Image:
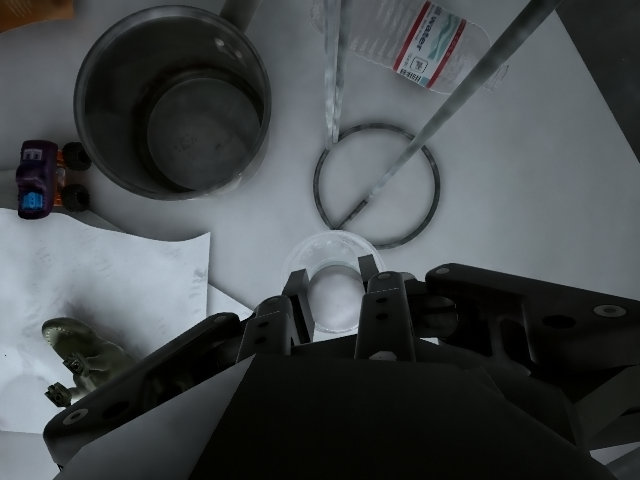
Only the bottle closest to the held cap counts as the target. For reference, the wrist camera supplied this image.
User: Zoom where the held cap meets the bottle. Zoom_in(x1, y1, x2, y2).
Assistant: zoom_in(250, 240, 360, 350)
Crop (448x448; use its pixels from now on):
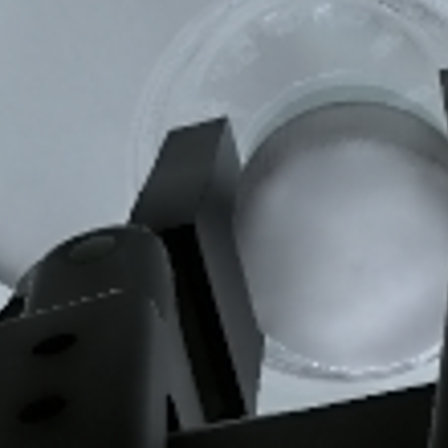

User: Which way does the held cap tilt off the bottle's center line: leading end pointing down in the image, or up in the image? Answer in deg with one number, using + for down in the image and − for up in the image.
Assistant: -17

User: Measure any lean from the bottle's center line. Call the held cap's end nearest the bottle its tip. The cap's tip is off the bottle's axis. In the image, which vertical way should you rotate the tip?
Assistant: Down

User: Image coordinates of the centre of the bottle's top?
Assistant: (353, 203)

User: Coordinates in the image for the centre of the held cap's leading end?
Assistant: (356, 216)

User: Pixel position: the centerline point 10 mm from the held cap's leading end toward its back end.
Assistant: (358, 256)

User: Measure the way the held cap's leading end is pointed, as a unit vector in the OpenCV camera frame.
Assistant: [0.03, -0.27, 0.96]

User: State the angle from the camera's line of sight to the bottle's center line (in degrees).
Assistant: 7°

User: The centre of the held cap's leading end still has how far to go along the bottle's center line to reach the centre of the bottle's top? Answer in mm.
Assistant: Can't tell exactly when looking along the axis: about 0 to 15 mm. A side view would settle it.

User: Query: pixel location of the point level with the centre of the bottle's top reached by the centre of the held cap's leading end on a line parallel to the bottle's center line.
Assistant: (351, 206)

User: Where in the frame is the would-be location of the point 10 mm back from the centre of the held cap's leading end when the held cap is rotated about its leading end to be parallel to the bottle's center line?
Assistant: (360, 228)
